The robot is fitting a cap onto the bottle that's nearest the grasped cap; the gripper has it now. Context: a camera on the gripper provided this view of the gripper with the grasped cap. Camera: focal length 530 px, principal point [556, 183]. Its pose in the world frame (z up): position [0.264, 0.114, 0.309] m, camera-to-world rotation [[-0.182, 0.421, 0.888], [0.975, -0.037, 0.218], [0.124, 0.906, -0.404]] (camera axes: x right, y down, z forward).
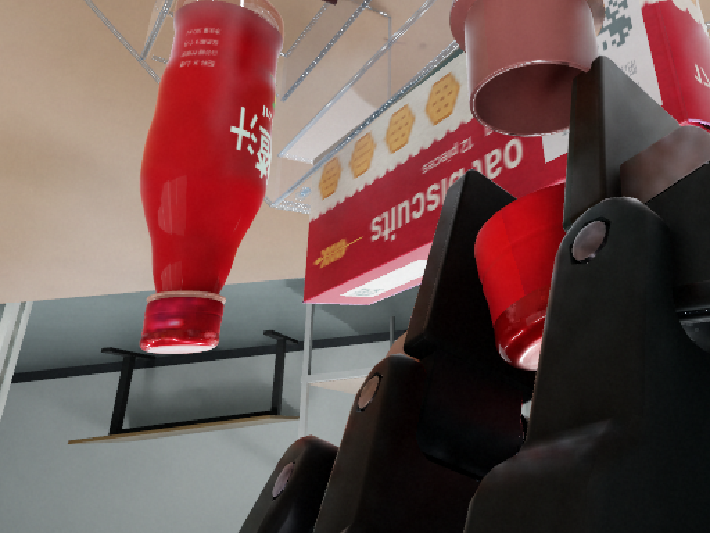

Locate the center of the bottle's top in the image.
[538, 103]
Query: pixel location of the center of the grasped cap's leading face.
[558, 227]
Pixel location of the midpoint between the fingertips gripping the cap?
[559, 160]
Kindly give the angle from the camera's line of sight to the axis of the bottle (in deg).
57°
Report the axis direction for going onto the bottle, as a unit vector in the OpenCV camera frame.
[-0.12, -0.91, 0.40]
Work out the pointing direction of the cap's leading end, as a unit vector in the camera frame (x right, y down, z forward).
[-0.28, -0.82, 0.50]
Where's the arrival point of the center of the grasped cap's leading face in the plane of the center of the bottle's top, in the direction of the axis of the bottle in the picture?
[543, 115]
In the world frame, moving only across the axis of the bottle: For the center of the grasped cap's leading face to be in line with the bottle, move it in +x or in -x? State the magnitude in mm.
-x, 3.8 mm
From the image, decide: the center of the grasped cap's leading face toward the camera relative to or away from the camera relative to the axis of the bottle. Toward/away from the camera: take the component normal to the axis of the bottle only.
Away
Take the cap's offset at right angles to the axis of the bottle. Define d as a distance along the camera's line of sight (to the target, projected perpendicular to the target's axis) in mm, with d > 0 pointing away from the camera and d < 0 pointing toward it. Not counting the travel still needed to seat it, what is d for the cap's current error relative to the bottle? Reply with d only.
4.1
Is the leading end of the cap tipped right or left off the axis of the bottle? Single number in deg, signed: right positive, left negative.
-10
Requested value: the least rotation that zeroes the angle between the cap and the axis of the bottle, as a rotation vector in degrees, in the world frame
[8, 9, 0]
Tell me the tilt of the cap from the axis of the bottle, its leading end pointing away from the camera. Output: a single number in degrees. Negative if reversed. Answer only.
7
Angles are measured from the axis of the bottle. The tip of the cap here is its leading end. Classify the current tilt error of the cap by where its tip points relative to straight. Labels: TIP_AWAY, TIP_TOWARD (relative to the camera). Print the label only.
TIP_AWAY
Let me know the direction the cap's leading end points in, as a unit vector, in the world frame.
[0.16, -0.13, -0.98]
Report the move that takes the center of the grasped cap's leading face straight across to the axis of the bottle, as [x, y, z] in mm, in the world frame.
[-3.8, -1.5, 0.0]
